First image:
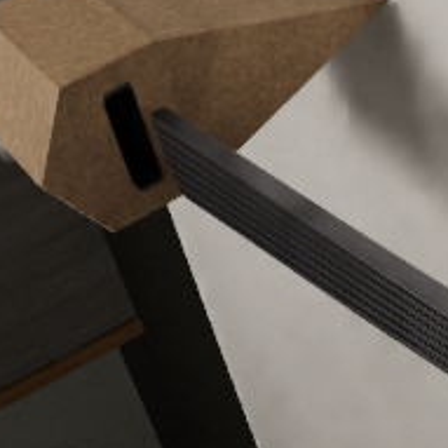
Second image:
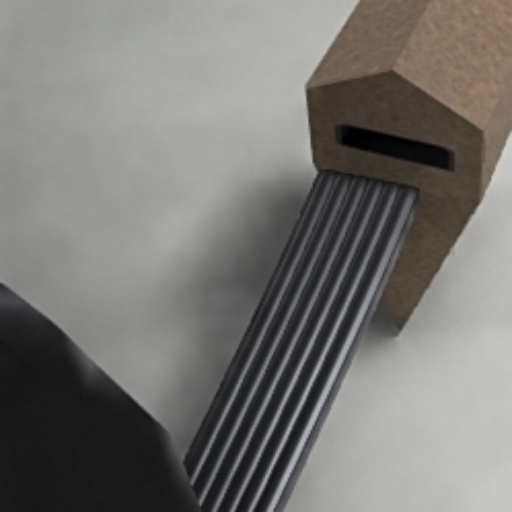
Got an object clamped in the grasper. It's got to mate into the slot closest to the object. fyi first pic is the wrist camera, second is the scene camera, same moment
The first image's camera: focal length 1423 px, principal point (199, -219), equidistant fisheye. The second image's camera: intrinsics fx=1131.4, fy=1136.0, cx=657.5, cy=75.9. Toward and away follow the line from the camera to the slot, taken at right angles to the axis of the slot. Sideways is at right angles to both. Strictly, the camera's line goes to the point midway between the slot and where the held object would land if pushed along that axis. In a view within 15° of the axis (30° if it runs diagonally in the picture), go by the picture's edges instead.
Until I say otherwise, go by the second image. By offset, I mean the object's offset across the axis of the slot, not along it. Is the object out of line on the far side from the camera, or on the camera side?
On the far side from the camera, 4.0 mm.
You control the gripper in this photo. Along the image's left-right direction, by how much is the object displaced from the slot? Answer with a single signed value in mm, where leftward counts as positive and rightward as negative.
+0.8 mm
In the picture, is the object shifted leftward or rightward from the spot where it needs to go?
It's shifted leftward.
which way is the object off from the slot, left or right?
left
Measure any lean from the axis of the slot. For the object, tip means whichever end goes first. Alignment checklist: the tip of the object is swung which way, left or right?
left
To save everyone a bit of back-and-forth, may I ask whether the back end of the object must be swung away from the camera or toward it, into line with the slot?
Toward
